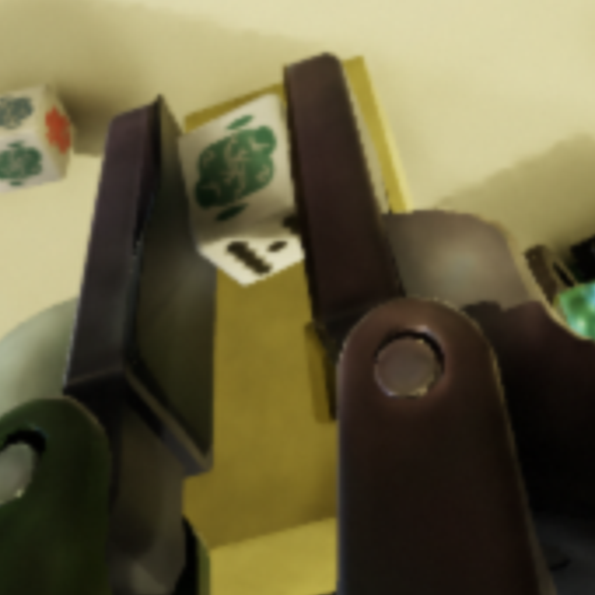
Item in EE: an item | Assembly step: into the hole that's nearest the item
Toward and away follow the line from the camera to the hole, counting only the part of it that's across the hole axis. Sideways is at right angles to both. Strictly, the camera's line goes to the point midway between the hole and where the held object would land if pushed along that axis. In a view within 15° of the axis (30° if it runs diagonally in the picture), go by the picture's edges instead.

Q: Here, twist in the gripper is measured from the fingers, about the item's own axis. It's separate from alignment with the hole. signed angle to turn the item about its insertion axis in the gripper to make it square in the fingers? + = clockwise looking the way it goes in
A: +9°
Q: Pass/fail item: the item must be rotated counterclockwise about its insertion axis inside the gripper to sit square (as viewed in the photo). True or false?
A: False
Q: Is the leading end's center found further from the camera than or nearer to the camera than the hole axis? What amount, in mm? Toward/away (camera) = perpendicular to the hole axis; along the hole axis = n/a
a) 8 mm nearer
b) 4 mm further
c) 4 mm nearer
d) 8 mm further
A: b
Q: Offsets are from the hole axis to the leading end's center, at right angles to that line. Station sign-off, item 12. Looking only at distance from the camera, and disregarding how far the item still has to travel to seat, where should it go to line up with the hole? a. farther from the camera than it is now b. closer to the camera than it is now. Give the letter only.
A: b
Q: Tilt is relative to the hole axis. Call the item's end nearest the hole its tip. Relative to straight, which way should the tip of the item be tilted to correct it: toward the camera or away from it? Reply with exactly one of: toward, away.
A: toward
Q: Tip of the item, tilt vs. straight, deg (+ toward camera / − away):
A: -18°
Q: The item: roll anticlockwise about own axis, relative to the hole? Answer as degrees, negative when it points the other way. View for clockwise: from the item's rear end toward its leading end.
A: 7
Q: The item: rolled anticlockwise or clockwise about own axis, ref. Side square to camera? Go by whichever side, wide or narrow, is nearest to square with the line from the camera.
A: Clockwise
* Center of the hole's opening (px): (359, 357)
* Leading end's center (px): (278, 210)
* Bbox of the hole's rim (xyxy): [302, 294, 424, 426]
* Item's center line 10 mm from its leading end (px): (253, 184)
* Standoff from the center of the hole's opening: 32 mm
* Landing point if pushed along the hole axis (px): (349, 336)
